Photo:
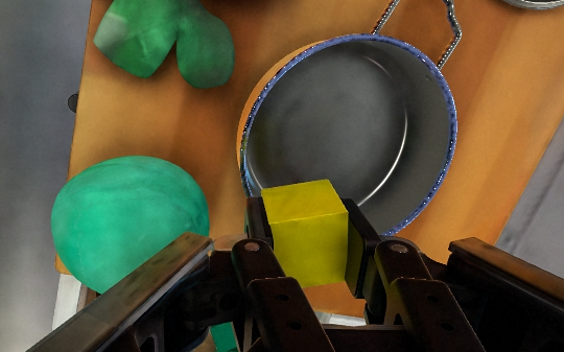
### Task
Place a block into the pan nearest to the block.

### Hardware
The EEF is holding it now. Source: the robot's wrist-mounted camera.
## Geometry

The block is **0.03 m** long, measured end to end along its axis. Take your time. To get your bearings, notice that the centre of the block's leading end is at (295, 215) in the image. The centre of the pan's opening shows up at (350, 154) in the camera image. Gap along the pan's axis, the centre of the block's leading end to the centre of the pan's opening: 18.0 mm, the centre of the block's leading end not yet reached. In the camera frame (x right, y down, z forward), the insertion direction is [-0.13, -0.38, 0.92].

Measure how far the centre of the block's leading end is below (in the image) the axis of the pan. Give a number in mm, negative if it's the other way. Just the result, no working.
19.6
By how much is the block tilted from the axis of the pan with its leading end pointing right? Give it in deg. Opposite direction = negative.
4
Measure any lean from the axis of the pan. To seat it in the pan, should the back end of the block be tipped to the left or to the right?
right
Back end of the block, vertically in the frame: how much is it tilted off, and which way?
2°, down
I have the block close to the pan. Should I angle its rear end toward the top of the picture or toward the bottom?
Top
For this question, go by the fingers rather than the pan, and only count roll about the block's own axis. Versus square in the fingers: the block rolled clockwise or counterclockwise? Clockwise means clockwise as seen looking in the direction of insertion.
counterclockwise
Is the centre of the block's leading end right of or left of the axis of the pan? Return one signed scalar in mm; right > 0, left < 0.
-29.0
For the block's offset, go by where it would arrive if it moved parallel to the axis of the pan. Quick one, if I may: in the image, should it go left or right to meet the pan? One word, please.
right
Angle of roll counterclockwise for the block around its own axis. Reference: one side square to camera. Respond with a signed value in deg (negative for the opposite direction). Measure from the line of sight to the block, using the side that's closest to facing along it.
-21
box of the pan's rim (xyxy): [245, 39, 452, 248]
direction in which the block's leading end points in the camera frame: [-0.06, -0.41, 0.91]
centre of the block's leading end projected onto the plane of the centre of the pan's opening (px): (283, 198)
